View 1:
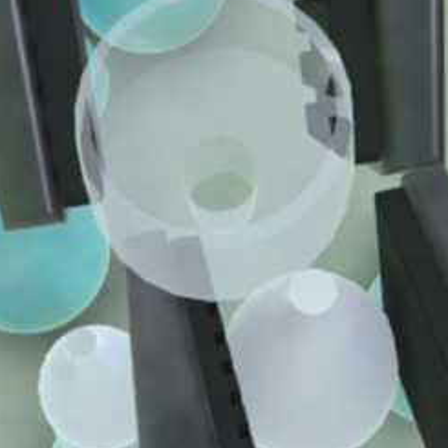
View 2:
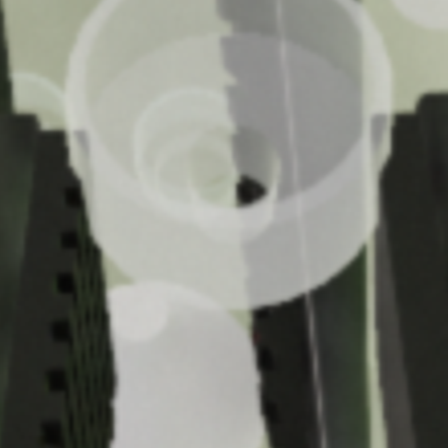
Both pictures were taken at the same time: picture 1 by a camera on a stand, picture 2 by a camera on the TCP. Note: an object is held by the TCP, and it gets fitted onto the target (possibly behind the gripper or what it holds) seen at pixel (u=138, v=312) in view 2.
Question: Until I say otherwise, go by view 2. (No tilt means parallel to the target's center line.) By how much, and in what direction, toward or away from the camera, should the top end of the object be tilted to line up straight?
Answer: 4° toward the camera

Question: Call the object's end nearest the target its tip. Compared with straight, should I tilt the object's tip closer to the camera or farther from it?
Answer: Farther from the camera.

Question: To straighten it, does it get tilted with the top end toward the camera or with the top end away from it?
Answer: Top toward

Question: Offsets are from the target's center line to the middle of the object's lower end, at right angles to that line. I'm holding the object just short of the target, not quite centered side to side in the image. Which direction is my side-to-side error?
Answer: Rightward.

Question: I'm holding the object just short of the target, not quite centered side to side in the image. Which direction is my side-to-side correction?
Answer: Leftward.

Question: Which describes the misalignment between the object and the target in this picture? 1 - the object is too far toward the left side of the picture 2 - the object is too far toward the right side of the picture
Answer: 2
